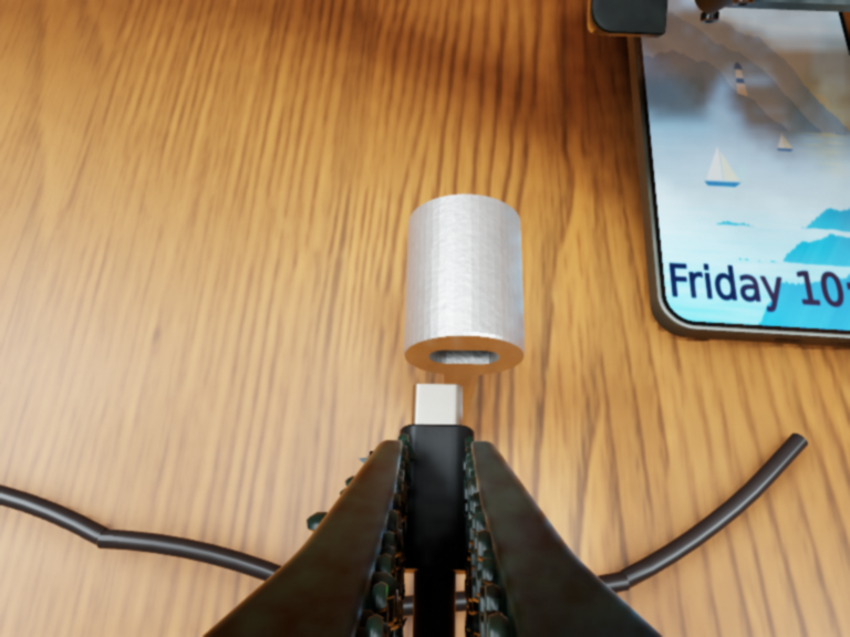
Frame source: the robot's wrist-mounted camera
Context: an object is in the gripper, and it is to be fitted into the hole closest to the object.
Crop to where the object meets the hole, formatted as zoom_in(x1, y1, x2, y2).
zoom_in(220, 177, 680, 637)
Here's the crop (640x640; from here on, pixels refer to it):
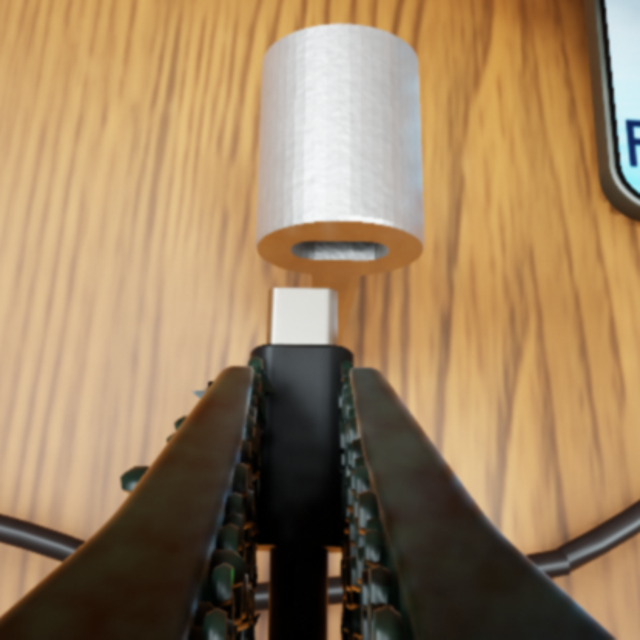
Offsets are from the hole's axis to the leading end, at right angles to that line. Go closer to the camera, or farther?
Farther.
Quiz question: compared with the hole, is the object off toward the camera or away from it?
Toward it
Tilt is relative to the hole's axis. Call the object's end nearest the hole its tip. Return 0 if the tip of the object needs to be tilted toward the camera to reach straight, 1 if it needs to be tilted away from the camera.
0
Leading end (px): (302, 291)
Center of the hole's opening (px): (339, 250)
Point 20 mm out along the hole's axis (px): (339, 406)
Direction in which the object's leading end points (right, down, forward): [0.02, -0.89, 0.46]
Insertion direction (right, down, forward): [0.02, -0.92, 0.39]
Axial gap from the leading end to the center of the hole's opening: 7.8 mm
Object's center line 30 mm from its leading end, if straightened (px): (298, 560)
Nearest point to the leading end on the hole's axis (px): (339, 308)
